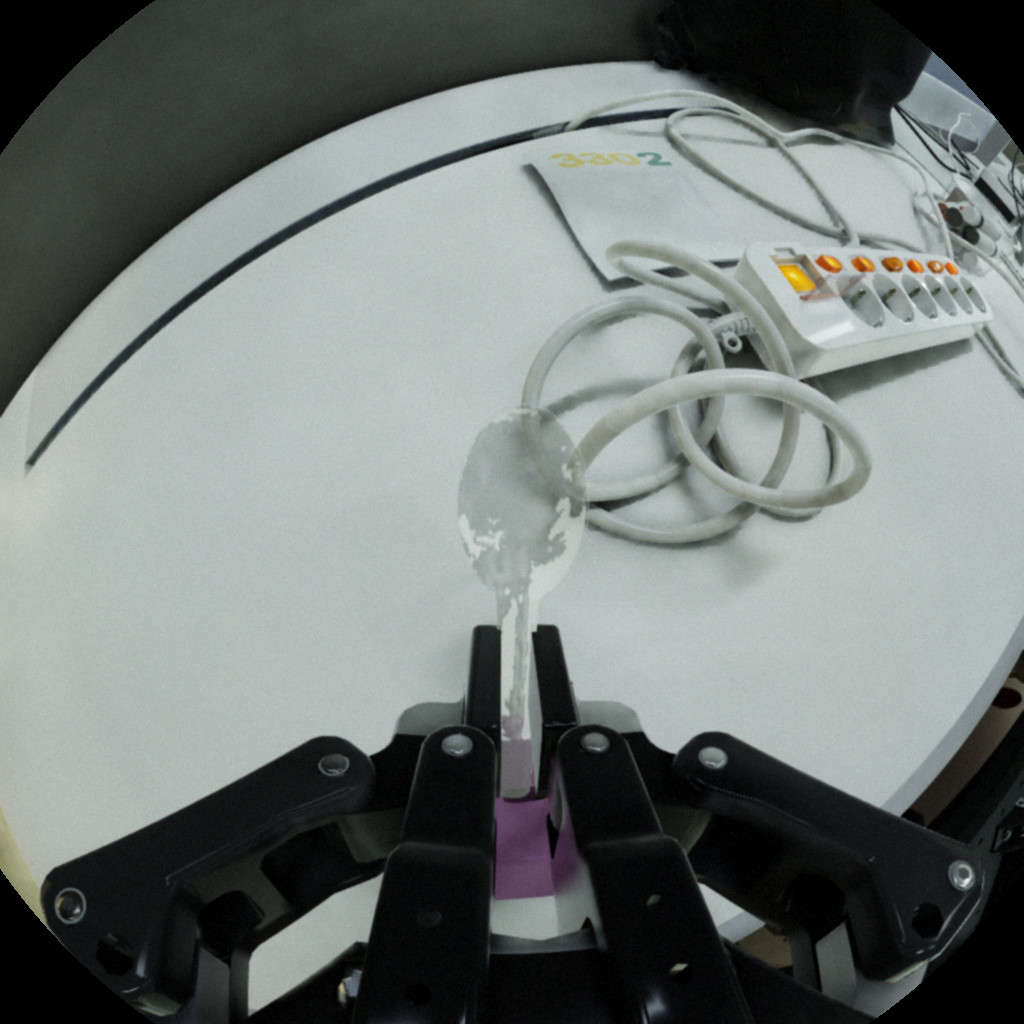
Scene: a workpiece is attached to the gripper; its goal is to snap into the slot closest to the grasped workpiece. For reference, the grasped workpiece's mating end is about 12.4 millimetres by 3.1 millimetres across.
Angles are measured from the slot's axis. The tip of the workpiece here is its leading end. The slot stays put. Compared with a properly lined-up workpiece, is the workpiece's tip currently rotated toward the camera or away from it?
The tip is rotated 4° away from the camera.
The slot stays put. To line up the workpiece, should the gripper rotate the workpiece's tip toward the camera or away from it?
Rotate the tip 4° toward the camera.
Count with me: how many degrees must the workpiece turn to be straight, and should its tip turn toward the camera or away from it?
4 degrees, toward the camera.
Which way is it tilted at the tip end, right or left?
left
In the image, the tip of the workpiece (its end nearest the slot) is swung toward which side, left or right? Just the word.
left
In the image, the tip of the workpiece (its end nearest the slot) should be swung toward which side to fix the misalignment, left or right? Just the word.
right
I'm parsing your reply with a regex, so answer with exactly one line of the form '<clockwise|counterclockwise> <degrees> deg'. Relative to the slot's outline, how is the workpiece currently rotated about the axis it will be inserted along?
clockwise 7 deg
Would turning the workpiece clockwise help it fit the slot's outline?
No.
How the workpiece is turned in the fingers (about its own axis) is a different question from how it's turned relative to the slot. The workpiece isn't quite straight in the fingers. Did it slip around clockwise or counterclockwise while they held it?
It slipped around clockwise, 8 degrees.
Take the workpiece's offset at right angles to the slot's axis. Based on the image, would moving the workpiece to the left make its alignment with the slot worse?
Yes
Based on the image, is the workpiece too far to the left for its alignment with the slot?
Yes
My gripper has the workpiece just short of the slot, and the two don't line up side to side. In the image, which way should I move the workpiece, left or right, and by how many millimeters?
Right, 5.1 mm
